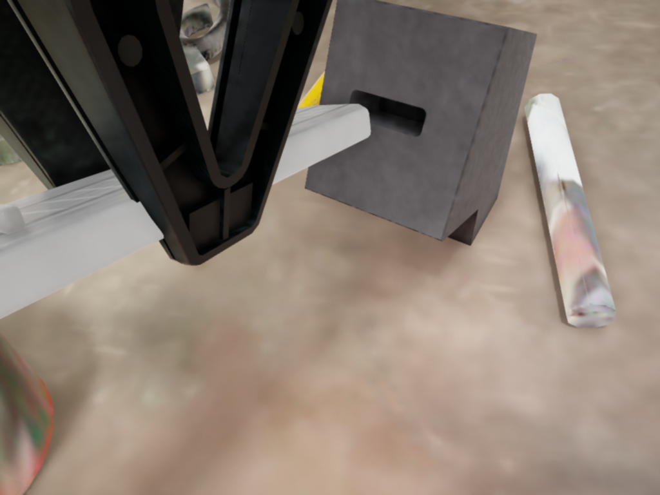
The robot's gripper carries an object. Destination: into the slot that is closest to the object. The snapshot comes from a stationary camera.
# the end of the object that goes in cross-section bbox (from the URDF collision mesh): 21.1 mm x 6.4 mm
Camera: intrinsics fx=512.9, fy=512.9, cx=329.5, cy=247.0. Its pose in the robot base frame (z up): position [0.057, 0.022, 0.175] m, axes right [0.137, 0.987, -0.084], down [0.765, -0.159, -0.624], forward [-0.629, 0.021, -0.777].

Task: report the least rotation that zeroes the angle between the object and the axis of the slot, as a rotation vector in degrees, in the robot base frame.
[-5, -5, 2]
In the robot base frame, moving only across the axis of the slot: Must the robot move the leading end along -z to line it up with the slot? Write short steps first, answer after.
Move down in the image ≈ 0.9 mm, along [0.61, 0.04, -0.79]
Move farther from the camera ≈ 1.8 mm, along [-0.42, -0.83, -0.37]
z: 0.9 × -0.79 + 1.8 × -0.37 = -1.4 mm
Final answer: Yes
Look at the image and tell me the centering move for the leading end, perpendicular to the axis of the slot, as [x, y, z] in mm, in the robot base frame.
[-0.2, -1.4, -1.4]
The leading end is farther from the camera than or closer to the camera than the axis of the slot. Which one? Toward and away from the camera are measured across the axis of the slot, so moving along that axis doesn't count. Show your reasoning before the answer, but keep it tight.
Leading end at x=339, y=118, slot at x=385, y=112
Gap along the axis ≈ 28.1 mm
Pushed straight in, it lands at x=390, y=108
Its miss has a component of 6.1 px closer to the camera
Scale that way ≈ 3.48 px/mm
Offset = 6.1 / 3.48 = 1.8 mm
Final answer: Closer
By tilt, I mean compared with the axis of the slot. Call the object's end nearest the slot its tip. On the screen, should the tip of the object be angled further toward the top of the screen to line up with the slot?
No
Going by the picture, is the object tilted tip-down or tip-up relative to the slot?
tip-up
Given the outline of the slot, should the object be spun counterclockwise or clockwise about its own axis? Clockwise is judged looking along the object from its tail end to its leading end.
Clockwise
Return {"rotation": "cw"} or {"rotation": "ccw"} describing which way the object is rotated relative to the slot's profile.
{"rotation": "ccw"}
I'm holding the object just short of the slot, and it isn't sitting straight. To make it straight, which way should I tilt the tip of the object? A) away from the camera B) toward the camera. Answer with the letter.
A
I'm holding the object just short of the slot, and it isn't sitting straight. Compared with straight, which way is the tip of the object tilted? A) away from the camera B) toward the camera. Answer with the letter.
B
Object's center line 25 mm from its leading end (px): x=267, y=146
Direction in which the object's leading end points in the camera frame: [0.54, -0.40, 0.74]
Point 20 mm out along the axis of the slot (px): x=350, y=120
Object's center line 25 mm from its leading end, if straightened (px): x=273, y=131
